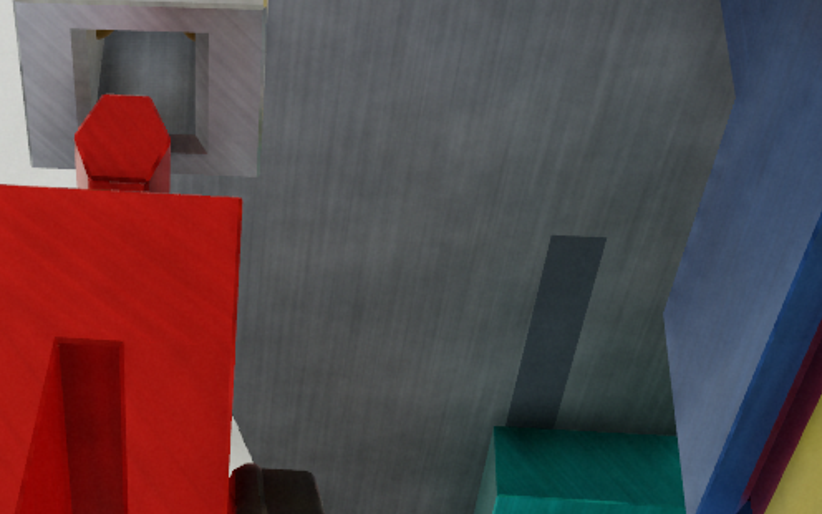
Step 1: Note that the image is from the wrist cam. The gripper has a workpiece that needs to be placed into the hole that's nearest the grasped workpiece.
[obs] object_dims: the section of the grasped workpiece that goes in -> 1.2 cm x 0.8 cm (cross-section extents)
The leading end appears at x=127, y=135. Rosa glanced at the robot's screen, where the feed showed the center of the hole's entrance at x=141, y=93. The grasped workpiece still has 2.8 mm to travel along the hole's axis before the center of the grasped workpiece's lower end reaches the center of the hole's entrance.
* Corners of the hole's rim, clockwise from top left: x=77, y=33, x=202, y=37, x=201, y=149, x=84, y=145
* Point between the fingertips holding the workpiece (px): x=93, y=433
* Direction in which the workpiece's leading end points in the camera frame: [0.10, -0.83, 0.55]
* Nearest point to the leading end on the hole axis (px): x=138, y=117
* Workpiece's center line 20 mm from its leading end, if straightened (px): x=107, y=323
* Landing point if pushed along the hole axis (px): x=129, y=110
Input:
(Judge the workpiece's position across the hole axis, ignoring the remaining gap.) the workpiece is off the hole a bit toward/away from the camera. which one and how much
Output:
away, 2 mm
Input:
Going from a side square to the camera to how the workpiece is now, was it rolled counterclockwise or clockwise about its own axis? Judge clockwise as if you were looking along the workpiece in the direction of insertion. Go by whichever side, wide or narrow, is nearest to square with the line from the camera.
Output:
Counterclockwise
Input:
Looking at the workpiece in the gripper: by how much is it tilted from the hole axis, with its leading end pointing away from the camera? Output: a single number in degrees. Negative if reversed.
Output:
-4
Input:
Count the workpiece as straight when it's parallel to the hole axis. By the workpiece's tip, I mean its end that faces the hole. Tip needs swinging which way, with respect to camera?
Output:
Away from the camera.
